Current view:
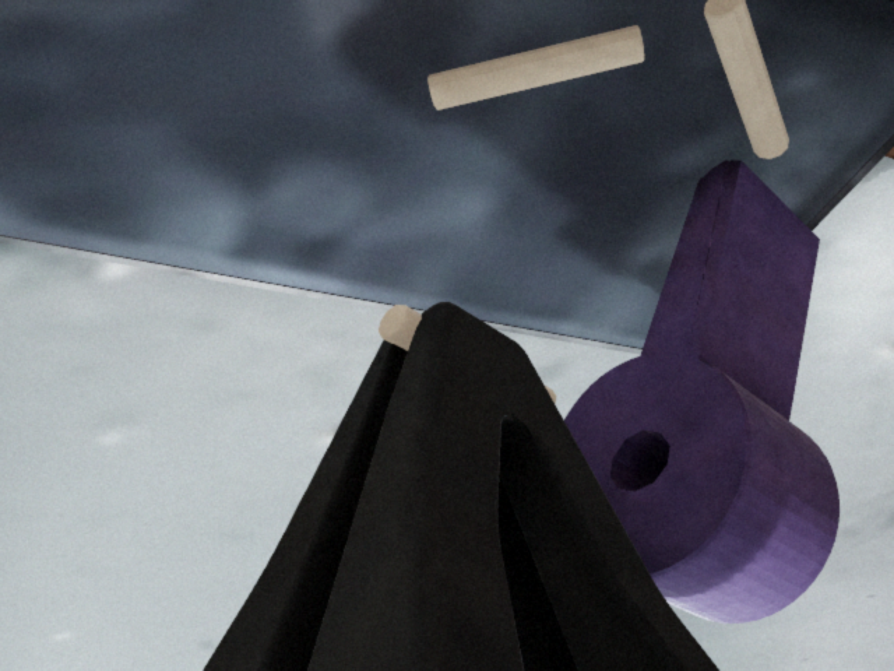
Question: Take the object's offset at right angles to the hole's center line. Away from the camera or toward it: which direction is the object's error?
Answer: Away from the camera.

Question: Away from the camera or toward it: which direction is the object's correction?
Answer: Toward the camera.
